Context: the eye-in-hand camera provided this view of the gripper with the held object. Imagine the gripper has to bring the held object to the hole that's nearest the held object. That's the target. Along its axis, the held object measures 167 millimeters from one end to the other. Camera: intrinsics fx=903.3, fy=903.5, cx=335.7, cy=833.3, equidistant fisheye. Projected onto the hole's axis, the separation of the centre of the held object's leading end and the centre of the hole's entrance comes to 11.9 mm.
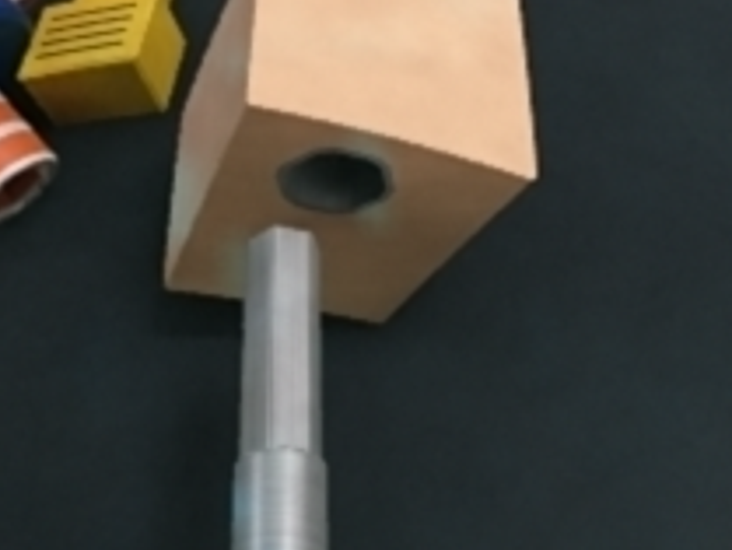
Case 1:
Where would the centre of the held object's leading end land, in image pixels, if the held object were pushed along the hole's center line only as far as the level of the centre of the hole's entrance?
[286, 183]
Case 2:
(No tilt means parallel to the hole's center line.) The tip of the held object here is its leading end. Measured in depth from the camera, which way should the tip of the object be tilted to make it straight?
Toward the camera
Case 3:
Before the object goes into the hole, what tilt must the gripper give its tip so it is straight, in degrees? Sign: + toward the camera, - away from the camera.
+6.1°
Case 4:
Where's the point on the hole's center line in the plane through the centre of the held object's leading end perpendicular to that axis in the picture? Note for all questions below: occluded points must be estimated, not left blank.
[333, 244]
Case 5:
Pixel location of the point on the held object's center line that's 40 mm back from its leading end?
[280, 481]
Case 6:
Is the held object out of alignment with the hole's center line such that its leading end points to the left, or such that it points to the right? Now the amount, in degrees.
Left, 1.5 degrees
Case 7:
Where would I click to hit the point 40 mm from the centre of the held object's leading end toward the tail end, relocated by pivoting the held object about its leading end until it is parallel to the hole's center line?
[273, 492]
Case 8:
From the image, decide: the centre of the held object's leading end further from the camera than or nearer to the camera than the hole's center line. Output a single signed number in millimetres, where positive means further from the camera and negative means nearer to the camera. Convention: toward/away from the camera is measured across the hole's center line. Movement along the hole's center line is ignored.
0.5
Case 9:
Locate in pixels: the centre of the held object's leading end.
[283, 244]
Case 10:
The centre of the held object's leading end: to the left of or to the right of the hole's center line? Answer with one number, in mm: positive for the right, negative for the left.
-7.3
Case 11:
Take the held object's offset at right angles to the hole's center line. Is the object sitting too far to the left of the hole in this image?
Yes
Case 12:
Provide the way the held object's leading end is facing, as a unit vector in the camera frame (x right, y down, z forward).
[-0.01, -1.00, 0.02]
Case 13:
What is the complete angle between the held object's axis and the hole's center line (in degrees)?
6.3 degrees
